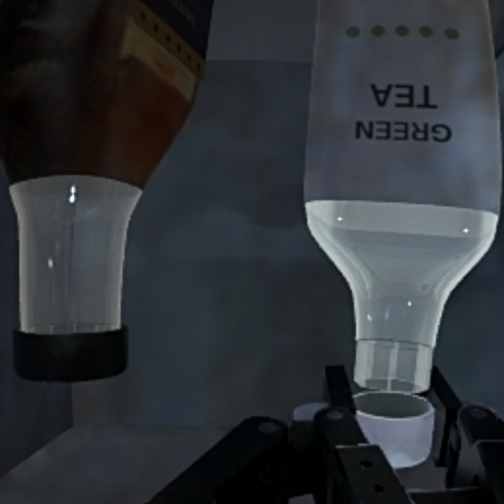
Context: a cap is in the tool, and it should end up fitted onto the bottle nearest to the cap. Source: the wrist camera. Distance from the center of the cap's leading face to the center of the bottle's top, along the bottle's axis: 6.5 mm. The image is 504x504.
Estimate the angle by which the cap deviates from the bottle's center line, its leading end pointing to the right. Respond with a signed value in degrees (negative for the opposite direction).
-3

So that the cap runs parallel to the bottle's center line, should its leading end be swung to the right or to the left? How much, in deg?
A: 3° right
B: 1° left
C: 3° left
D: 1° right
A

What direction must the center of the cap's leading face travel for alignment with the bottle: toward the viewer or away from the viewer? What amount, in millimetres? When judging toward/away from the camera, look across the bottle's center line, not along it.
Unclear from this view: somewhere between 5.0 mm toward and 10.0 mm away. A closer look or another angle would help.

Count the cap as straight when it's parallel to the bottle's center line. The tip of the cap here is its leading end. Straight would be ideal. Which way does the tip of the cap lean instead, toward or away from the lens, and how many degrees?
Toward the lens, 5°
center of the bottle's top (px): x=391, y=384
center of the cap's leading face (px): x=390, y=404
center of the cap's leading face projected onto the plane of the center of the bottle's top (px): x=392, y=385
